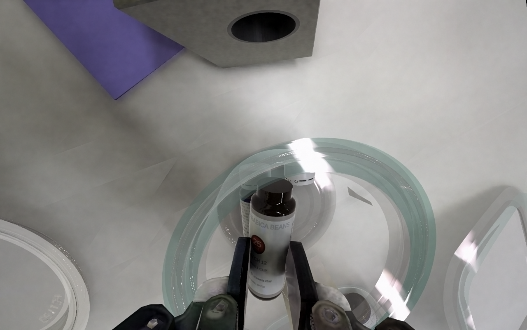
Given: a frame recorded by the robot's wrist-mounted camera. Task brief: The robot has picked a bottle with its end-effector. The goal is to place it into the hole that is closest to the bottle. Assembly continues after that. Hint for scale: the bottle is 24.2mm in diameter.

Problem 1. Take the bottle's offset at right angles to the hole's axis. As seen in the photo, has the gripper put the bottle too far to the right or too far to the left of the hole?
It has put it too far to the right.
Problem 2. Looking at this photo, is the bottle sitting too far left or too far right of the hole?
It's sitting too far right.
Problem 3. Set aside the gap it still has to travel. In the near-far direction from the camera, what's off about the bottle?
It's too far from the camera.
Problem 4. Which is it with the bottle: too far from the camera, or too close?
Too far from the camera, 7 mm.
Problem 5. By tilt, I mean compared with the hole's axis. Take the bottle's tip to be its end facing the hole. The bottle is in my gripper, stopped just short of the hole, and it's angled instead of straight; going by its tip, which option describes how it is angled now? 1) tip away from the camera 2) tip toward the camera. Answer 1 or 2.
2
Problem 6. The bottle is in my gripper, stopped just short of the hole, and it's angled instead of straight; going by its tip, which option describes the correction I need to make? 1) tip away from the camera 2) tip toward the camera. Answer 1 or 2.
1
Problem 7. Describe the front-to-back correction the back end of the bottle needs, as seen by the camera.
Leaning toward the camera
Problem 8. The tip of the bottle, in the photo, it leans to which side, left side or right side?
right
